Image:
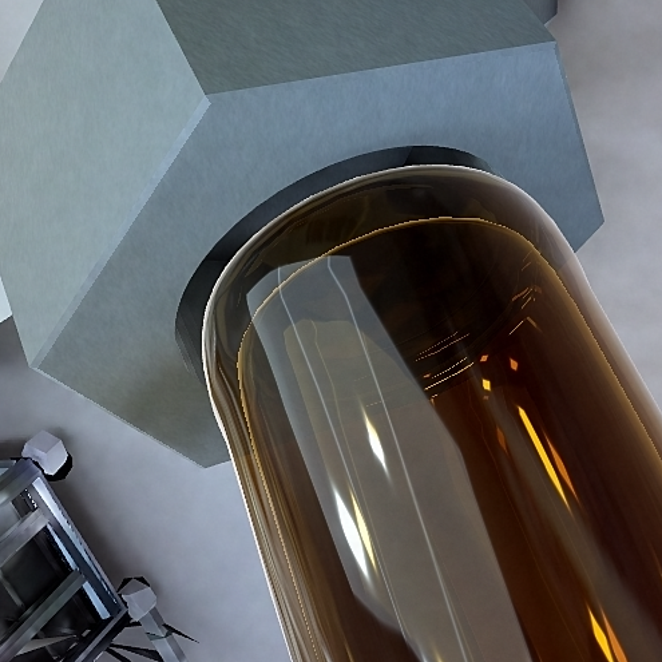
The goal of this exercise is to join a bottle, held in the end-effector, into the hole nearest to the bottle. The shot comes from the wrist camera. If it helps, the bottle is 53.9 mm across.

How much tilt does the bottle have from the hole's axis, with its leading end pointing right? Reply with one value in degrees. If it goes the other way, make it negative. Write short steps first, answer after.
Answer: Leading end at (374, 279)
50 mm back along its center line: (508, 596)
If it were straight, that would be at (545, 578)
The difference has a component of 40.5 px left
At about 8.31 px/mm, that's 40.5 / 8.31 = 4.9 mm
Its back end leans asin(4.9 / 50) = 6° that way, so its leading end points right
Answer: +6
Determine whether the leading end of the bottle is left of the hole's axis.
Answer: no
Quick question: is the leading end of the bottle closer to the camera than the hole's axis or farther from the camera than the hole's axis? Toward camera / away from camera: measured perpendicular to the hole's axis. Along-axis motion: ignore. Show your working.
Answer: Leading end at (374, 279), hole at (355, 287)
Gap along the axis ≈ 5.0 mm
Pushed straight in, it lands at (360, 254)
Its miss has a component of 26.2 px closer to the camera
Scale that way ≈ 3.79 px/mm
Offset = 26.2 / 3.79 = 6.9 mm
Answer: closer
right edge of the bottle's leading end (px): (528, 209)
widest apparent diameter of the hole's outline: 372 px
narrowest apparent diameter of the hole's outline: 209 px
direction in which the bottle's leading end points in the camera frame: [-0.36, -0.79, 0.50]
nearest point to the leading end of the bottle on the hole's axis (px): (369, 311)
